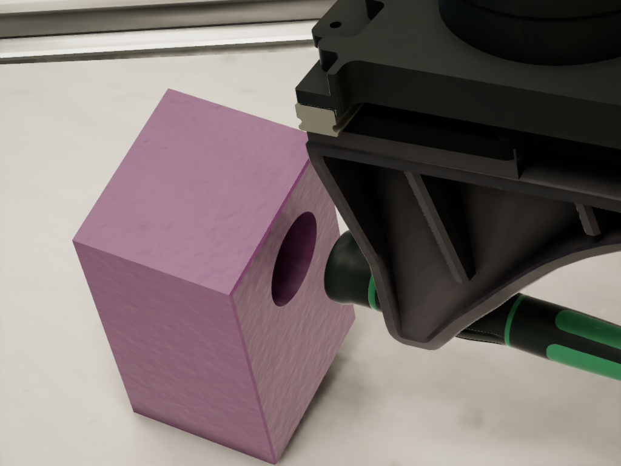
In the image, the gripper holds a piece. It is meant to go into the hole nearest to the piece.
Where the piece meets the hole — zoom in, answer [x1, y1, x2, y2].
[150, 80, 500, 430]
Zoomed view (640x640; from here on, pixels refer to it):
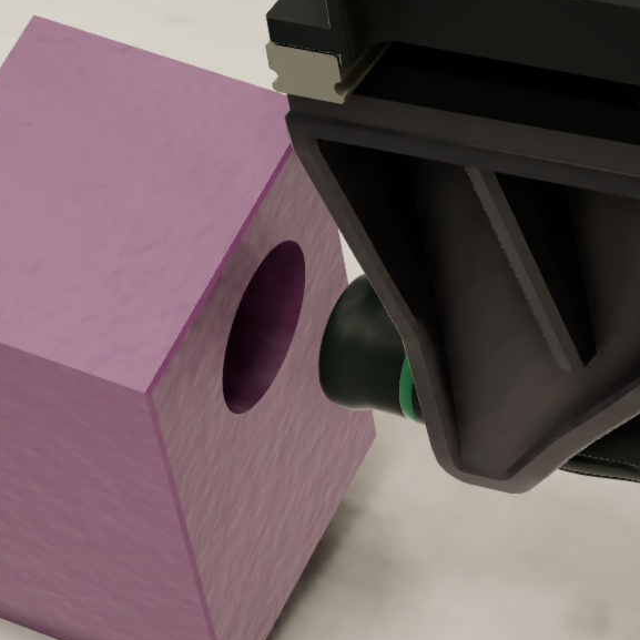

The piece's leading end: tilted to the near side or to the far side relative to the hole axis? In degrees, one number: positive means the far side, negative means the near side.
6

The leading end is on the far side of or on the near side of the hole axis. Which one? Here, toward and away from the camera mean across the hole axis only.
far side

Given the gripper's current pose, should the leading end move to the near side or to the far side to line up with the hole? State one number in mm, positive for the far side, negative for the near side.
-5

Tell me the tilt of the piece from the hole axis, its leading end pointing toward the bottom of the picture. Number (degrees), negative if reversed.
1

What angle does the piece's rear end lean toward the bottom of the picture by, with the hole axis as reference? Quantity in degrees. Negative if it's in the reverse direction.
-1

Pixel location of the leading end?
(347, 335)

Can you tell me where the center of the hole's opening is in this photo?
(264, 327)

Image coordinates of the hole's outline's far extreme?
(293, 336)

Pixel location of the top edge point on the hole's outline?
(293, 240)

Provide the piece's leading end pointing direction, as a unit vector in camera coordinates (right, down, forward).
[-0.86, -0.27, 0.43]

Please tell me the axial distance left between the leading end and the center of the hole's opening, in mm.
10 mm

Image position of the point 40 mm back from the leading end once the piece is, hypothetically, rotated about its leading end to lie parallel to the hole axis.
(624, 429)

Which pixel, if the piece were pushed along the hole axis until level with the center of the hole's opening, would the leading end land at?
(282, 313)
